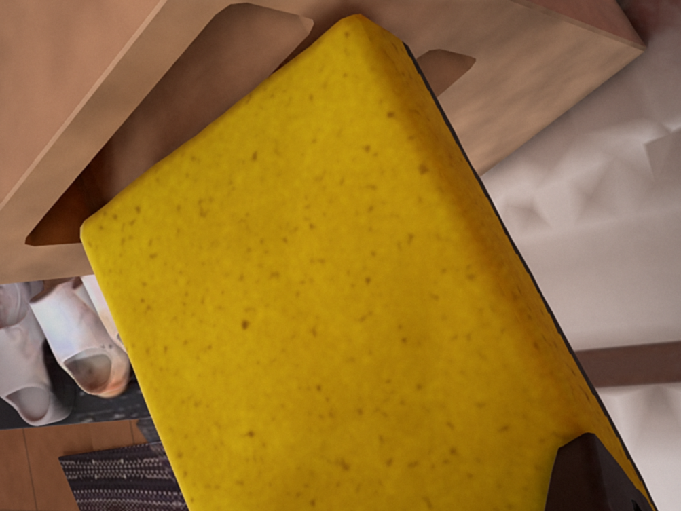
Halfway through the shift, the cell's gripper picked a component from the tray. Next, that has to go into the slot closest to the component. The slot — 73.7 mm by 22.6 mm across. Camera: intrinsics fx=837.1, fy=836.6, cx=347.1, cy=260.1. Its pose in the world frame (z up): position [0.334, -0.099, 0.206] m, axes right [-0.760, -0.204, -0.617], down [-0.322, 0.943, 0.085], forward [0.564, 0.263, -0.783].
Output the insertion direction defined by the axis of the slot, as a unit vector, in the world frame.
[0.76, -0.65, 0.00]
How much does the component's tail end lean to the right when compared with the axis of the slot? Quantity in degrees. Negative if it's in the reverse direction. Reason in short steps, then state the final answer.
Leading end at (229, 131)
50 mm back along its center line: (341, 368)
If it were straight, that would be at (347, 364)
The difference has a component of 6.2 px to the left
At about 5.71 px/mm, that's 6.2 / 5.71 = 1.1 mm
Its tail end leans asin(1.1 / 50) = 1° that way, so its leading end points to the right
So: -1
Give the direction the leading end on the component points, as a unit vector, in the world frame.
[0.74, -0.67, 0.00]
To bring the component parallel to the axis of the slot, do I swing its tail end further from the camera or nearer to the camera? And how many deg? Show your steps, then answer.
If it were straight, the component would be seen about 64° from end-on
It's seen about 65° from end-on
Its tail end leans 65 - 64 = 1° further from the camera, so its leading end points nearer to the camera
So: 1° nearer
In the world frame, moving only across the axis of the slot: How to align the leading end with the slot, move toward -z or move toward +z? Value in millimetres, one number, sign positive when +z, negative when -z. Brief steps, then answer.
Move to the right ≈ -13.0 mm, along [-0.48, -0.57, -0.67]
Move further from the camera ≈ -1.2 mm, along [0.43, 0.51, -0.75]
z: -13.0 × -0.67 + -1.2 × -0.75 = 9.6 mm
So: +9.6
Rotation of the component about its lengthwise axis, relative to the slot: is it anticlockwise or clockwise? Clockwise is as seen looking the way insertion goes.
clockwise
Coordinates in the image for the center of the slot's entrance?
(158, 142)
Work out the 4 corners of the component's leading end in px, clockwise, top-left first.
(72, 222), (349, 2), (399, 33), (140, 227)
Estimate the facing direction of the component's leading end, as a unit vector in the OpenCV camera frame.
[-0.43, -0.87, 0.24]
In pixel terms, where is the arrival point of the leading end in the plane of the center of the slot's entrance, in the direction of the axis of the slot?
(222, 116)
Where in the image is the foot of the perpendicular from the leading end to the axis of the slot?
(165, 157)
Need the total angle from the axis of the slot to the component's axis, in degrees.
2
